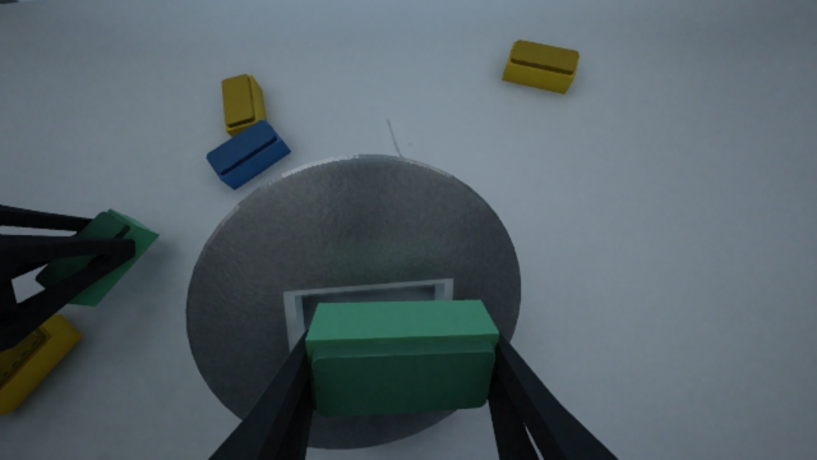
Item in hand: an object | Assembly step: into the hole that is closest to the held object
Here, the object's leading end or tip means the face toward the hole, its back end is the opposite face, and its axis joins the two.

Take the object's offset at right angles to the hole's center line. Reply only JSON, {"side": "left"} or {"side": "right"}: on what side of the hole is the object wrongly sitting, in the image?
{"side": "right"}

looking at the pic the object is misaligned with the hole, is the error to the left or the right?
to the right

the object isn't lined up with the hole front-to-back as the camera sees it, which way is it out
forward, toward the camera

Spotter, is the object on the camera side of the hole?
Yes

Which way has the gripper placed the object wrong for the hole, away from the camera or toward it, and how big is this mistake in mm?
Toward the camera, 4.4 mm.

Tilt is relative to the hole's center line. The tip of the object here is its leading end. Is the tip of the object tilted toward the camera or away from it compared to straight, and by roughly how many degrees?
Toward the camera, 5°

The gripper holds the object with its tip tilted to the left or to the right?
The tip is tilted to the right.
